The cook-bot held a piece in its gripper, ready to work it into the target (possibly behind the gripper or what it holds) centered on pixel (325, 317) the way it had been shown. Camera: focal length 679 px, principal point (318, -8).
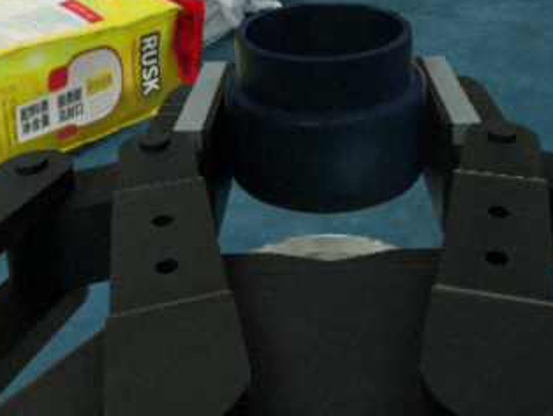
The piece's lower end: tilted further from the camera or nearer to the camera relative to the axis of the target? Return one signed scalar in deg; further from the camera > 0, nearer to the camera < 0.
+1
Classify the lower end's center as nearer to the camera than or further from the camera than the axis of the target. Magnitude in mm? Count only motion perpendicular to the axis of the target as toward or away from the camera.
Further, 21.1 mm
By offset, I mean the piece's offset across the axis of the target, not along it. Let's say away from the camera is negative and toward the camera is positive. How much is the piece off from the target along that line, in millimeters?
-21.1 mm
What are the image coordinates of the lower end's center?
(327, 162)
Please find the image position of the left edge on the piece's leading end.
(231, 165)
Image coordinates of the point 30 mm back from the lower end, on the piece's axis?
(323, 31)
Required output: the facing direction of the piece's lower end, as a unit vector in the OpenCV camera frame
[0.03, 0.96, 0.28]
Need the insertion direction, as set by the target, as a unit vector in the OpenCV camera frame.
[0.03, 0.96, 0.26]
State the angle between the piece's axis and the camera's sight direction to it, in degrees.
60°
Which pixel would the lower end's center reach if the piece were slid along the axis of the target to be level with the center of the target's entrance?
(329, 249)
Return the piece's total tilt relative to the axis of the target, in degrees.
1°
